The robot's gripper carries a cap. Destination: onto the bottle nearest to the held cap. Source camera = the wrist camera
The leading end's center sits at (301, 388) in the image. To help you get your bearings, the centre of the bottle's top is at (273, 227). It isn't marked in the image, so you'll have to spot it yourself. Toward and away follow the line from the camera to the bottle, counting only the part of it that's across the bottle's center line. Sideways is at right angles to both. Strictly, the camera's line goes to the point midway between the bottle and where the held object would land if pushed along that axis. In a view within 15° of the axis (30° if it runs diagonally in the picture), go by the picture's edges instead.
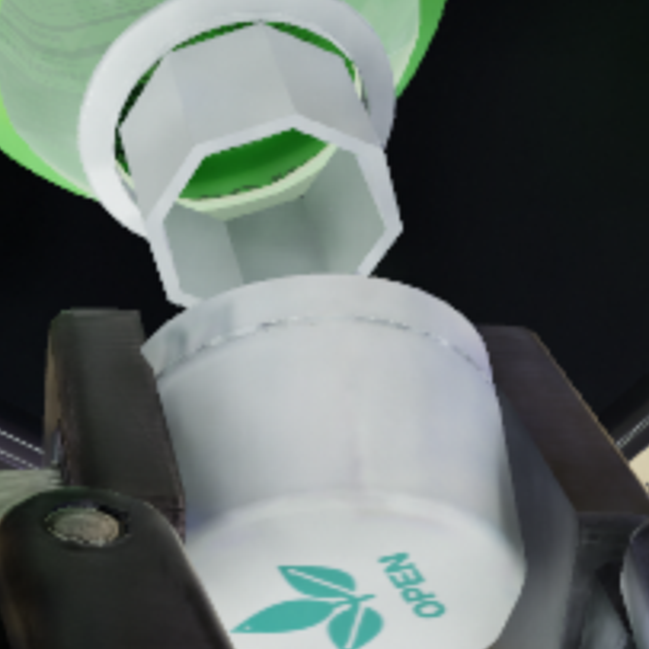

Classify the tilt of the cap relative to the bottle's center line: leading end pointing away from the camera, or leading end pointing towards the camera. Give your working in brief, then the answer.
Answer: Leading end at (301, 388)
20 mm back along its center line: (327, 599)
If it were straight, that would be at (356, 558)
The difference has a component of 37.3 px away from the camera
At about 9.38 px/mm, that's 37.3 / 9.38 = 4.0 mm
Its tail end leans asin(4.0 / 20) = 12° that way, so its leading end points towards the camera
Final answer: Towards
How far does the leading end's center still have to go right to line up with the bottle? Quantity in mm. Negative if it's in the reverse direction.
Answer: 2.1
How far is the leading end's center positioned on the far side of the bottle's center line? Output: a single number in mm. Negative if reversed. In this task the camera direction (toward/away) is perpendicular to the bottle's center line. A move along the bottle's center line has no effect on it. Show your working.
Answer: Leading end at (301, 388), bottle at (273, 227)
Gap along the axis ≈ 27.2 mm
Pushed straight on, it lands at (241, 204)
Its miss has a component of 31.8 px towards the camera
Scale that way ≈ 8.68 px/mm
Offset = 31.8 / 8.68 = 3.7 mm
Final answer: -3.7
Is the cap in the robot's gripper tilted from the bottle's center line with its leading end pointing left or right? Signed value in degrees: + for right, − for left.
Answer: 9
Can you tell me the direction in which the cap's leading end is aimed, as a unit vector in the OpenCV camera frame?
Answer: [0.03, -0.78, 0.62]
